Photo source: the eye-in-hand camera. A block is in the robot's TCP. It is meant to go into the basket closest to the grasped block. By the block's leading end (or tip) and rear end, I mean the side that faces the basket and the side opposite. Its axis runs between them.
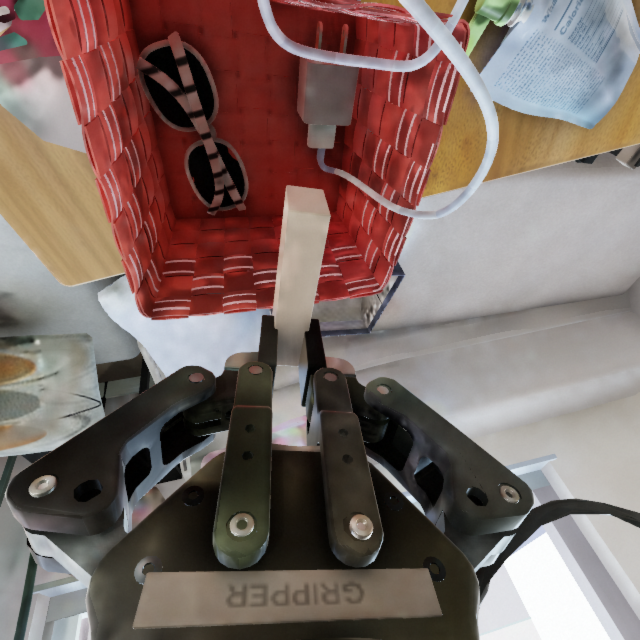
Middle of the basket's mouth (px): (276, 188)
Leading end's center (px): (293, 269)
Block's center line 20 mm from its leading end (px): (295, 294)
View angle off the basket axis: 27.3 deg
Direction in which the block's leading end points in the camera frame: [-0.10, -0.63, 0.77]
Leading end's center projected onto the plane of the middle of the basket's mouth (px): (286, 245)
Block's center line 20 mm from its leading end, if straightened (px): (302, 298)
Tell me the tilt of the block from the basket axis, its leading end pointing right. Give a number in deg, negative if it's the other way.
6.4
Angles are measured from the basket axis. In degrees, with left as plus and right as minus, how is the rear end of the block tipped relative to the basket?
+6.4°
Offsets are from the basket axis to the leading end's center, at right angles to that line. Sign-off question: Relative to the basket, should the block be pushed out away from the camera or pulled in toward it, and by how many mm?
In toward the camera, 30 mm
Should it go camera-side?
Yes.
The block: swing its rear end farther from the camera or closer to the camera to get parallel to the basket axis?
Farther
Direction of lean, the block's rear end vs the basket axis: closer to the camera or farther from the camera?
Closer
